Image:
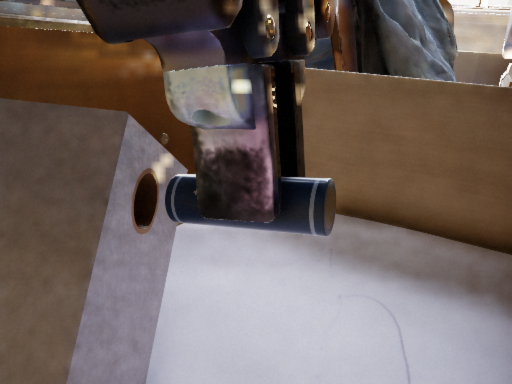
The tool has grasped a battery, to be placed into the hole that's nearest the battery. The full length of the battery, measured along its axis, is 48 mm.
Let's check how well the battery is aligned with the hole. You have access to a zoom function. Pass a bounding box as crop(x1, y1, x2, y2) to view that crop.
crop(70, 60, 350, 340)
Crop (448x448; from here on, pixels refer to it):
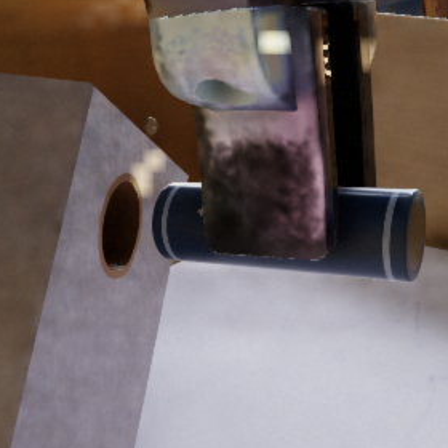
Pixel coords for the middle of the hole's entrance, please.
[121, 227]
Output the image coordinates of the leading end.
[168, 221]
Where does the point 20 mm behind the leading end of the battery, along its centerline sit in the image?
[262, 227]
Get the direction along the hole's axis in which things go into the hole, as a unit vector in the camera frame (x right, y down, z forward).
[-0.98, -0.13, 0.16]
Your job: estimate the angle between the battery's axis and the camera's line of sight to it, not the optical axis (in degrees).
55
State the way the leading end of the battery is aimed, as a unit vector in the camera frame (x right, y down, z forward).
[-0.91, -0.05, 0.42]
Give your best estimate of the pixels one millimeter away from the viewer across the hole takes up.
2.1
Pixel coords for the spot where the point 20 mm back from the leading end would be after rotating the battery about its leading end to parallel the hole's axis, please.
[271, 235]
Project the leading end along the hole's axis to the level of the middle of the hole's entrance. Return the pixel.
[122, 215]
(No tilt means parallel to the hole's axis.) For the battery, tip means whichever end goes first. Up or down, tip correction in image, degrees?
Up 3°
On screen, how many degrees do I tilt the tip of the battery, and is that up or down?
3°, up
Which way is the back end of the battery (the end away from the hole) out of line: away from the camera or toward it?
Toward it
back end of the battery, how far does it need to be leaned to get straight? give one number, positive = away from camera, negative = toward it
+15°
